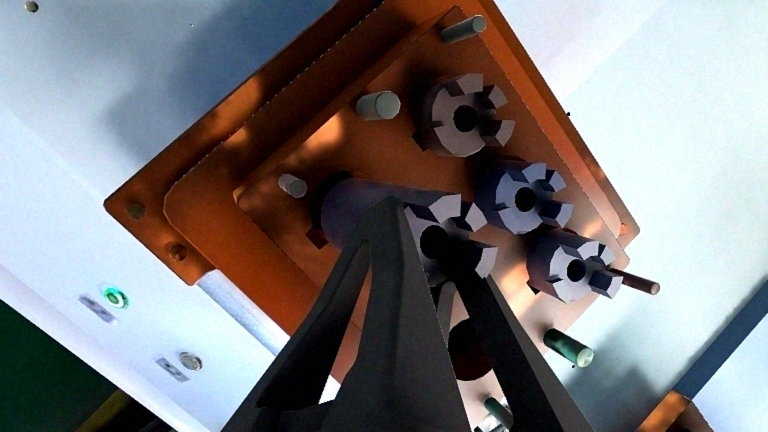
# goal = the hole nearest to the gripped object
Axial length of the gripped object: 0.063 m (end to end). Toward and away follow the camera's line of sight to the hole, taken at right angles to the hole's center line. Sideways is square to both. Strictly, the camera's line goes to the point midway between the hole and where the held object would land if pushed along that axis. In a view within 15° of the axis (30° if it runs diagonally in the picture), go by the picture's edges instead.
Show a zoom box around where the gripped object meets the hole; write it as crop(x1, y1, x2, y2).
crop(270, 130, 490, 350)
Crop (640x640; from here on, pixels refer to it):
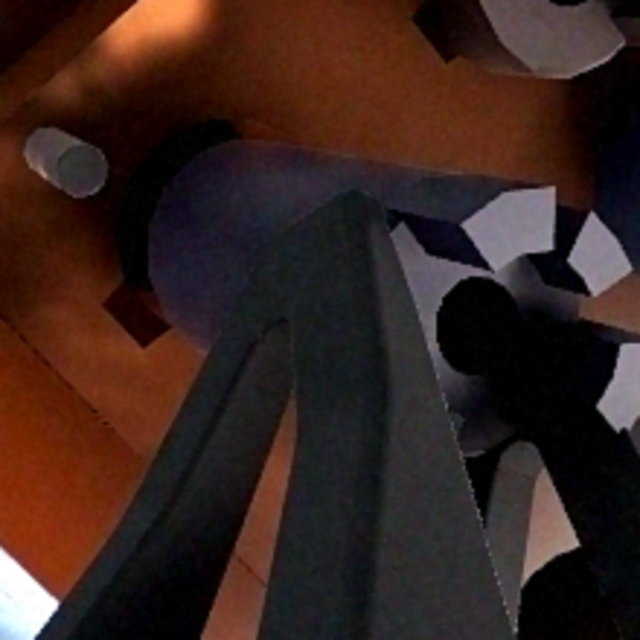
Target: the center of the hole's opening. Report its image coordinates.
[215, 240]
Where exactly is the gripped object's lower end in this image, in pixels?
[245, 249]
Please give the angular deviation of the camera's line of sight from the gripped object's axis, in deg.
27.2
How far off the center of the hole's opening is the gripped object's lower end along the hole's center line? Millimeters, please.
5.2 mm
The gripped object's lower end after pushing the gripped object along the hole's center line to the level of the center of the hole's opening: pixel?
[234, 243]
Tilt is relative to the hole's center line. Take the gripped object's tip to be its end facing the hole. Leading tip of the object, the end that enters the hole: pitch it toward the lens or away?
Away
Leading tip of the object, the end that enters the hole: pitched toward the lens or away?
Toward the lens
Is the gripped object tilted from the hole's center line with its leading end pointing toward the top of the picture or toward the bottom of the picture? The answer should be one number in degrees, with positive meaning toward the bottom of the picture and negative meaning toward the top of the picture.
5.4
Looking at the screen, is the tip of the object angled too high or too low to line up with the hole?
Too low
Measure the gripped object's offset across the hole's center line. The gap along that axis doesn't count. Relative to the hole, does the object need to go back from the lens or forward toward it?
Forward toward the lens, 2.5 mm.
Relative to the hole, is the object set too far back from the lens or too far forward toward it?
Too far back from the lens, 2.5 mm.
